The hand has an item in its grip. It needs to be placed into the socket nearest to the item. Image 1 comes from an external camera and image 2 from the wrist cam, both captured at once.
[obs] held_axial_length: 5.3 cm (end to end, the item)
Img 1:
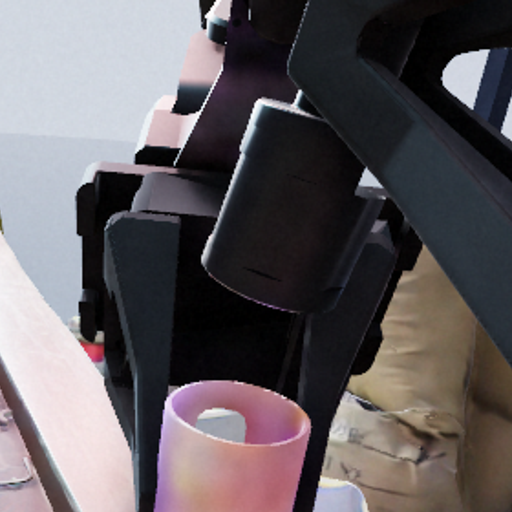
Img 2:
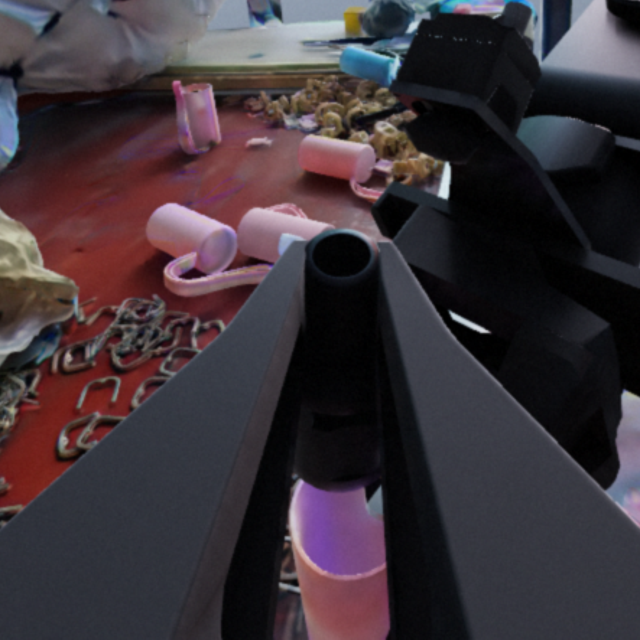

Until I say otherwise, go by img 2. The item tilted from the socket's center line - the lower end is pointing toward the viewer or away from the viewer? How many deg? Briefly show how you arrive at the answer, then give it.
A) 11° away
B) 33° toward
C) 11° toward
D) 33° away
Lower end at (340, 426)
50 mm back along its center line: (341, 265)
If it were straight, that would be at (316, 234)
The difference has a component of 29.6 px toward the viewer
At about 3.14 px/mm, that's 29.6 / 3.14 = 9.4 mm
Its top leans asin(9.4 / 50) = 11° that way, so its lower end points away from the viewer
Answer: A
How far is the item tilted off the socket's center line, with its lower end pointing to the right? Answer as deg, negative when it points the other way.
-4
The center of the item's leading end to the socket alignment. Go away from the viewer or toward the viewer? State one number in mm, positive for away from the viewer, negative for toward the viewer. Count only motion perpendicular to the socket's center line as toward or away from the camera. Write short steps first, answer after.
Img 2: lower end at (340, 426), socket at (351, 508)
Img 1: lower end at (266, 283), socket at (237, 410)
Let g be the gap along the axis, d the offset away from img 2's camera, and s the offset to the right in img 2
s ≈ -0.2 mm
In img 2 it looks 14.8 mm out along the axis: 0.56 g + 0.83 d = 14.8
In img 1 it looks 25.5 mm out along the axis: 0.9 g + 0.23 d + 0.37 s = 25.5
Solving: g = 28.8 mm, d = -1.6 mm
Answer: 1.6
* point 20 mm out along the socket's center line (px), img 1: (252, 323)
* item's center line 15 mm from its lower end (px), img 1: (296, 210)
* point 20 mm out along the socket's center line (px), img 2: (344, 447)
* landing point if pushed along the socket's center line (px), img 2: (351, 515)
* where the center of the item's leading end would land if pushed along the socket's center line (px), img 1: (243, 413)
